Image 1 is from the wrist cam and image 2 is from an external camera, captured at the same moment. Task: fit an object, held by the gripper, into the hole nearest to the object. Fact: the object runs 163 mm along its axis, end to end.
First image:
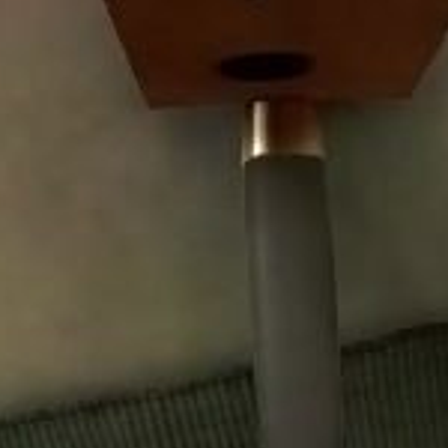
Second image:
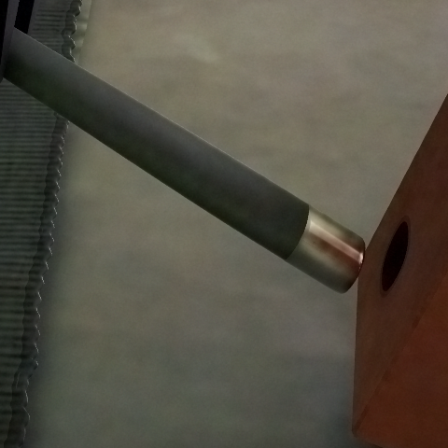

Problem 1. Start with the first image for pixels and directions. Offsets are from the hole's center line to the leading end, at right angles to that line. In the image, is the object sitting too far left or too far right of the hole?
Right
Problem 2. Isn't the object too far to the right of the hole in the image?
Yes
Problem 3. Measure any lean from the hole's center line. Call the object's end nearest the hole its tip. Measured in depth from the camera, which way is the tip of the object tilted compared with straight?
Away from the camera
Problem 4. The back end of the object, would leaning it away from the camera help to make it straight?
Yes
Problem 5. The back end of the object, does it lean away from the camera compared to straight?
No
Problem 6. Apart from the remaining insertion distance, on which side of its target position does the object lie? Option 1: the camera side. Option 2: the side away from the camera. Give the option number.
2
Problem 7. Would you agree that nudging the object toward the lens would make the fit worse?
No
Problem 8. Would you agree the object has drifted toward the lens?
No
